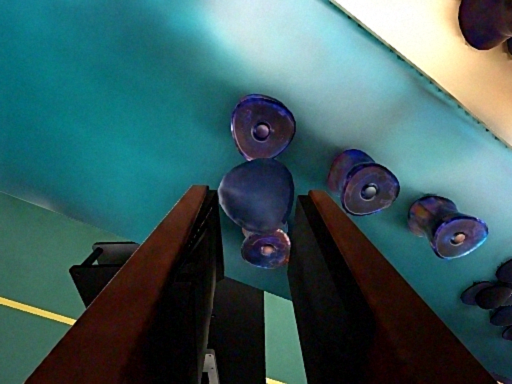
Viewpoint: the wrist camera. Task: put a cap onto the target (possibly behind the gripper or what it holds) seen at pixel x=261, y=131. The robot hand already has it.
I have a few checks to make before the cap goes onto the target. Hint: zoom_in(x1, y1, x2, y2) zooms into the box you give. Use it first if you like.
zoom_in(140, 110, 390, 360)
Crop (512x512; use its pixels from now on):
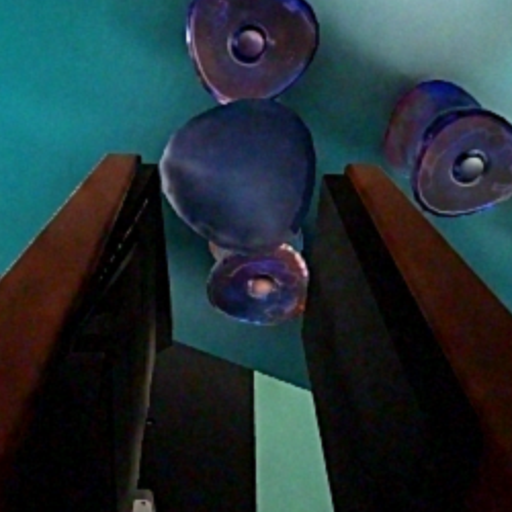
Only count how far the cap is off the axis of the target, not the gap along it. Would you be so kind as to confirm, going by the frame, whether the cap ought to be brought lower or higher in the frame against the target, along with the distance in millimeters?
Higher, 11.2 mm
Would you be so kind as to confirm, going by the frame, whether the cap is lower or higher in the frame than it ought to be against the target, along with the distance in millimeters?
Lower, 11.2 mm
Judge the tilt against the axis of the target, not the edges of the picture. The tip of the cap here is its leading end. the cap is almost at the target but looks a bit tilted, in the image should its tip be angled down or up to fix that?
its tip should be angled up.
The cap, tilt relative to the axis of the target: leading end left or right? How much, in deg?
2 degrees left
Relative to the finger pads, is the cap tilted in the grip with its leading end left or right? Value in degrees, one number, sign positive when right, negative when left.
0
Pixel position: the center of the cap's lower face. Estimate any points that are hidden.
(242, 174)
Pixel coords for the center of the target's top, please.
(249, 44)
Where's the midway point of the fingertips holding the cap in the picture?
(238, 256)
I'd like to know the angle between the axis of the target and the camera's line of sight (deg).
11
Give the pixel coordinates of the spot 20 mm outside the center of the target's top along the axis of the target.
(253, 72)
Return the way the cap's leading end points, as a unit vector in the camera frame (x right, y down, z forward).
[-0.04, 0.00, 1.00]
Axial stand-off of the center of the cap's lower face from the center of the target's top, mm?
Can't tell exactly when looking along the axis: probably 26 to 37 mm. A look from the side would settle it.
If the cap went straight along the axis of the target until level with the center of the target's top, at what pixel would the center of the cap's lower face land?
(240, 106)
